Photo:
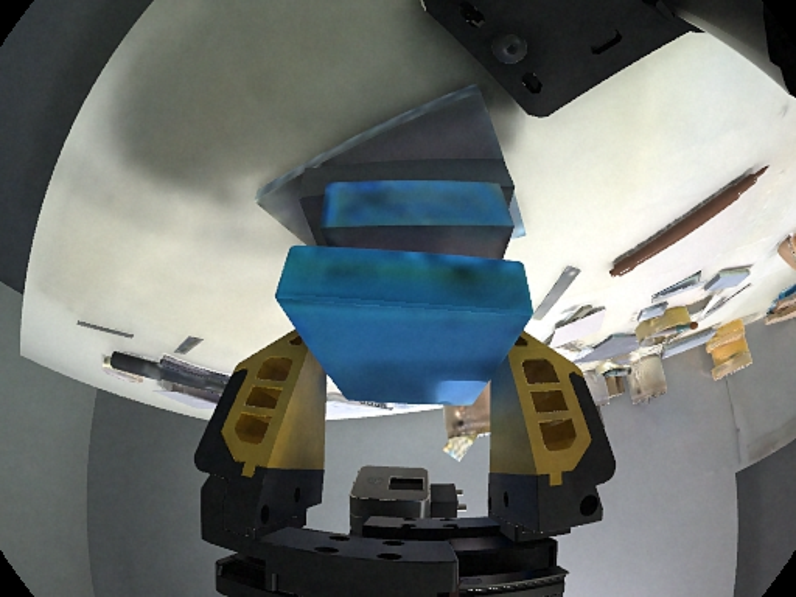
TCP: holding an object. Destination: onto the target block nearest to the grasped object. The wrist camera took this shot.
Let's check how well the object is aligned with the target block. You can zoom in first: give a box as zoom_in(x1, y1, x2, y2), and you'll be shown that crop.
zoom_in(220, 90, 620, 490)
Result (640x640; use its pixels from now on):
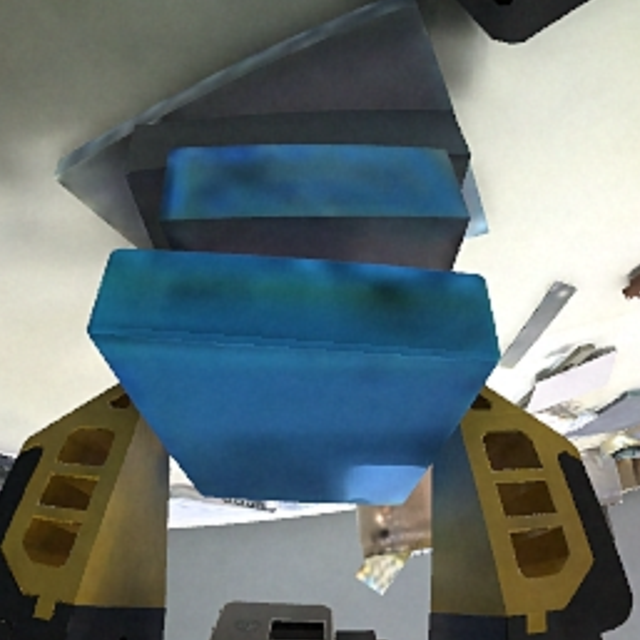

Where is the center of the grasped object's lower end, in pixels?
(300, 381)

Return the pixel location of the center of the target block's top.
(320, 303)

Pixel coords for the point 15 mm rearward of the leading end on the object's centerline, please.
(298, 437)

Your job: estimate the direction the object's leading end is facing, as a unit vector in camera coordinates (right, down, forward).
[0.05, -0.84, 0.54]

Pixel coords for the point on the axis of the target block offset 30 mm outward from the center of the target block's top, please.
(330, 408)

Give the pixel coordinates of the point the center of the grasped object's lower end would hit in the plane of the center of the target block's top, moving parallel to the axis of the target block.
(295, 305)

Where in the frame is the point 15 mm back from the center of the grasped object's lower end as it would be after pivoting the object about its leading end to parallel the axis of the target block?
(304, 438)

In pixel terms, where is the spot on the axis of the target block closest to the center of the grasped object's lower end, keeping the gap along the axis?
(327, 378)

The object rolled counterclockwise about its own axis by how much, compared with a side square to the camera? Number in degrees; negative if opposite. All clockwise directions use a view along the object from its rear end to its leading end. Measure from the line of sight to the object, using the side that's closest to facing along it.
1

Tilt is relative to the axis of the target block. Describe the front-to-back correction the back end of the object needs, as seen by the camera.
Leaning away from the camera

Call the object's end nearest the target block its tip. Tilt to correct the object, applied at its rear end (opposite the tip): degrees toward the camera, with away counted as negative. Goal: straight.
-4°
